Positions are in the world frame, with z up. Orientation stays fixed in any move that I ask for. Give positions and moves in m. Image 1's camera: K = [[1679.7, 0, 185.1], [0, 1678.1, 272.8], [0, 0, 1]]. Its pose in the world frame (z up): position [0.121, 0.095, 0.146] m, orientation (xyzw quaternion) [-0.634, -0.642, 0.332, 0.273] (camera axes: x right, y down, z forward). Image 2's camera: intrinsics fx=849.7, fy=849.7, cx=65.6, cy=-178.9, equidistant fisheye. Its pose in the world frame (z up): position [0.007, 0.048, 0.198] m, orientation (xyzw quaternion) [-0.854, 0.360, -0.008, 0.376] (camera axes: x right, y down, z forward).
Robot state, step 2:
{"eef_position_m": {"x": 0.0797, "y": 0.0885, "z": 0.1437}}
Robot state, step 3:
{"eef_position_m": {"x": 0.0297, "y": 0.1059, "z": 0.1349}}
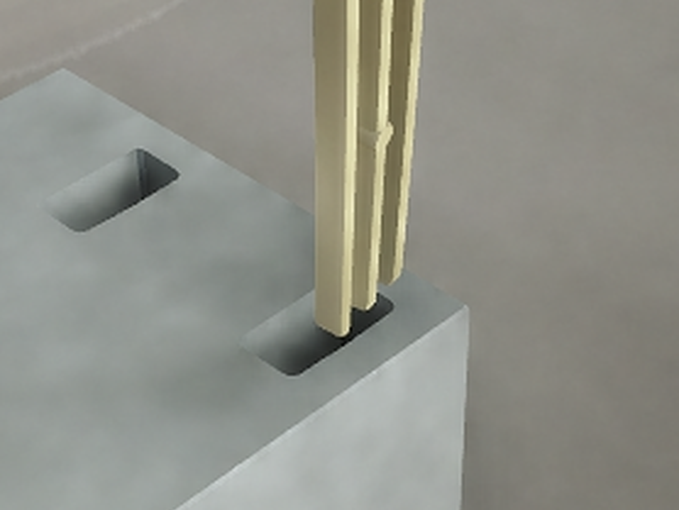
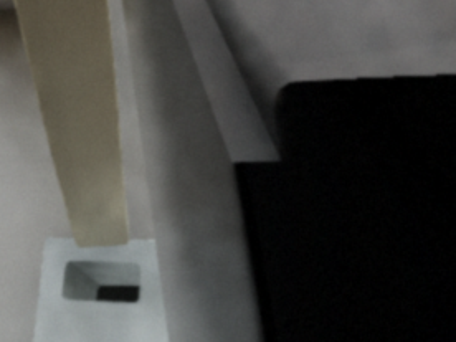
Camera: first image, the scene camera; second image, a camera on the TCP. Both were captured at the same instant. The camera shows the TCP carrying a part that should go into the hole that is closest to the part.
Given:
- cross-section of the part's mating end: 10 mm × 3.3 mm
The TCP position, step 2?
{"x": 0.0797, "y": 0.0885, "z": 0.1437}

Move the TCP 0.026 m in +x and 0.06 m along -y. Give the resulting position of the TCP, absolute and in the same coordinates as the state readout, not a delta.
{"x": 0.0557, "y": 0.0459, "z": 0.1349}
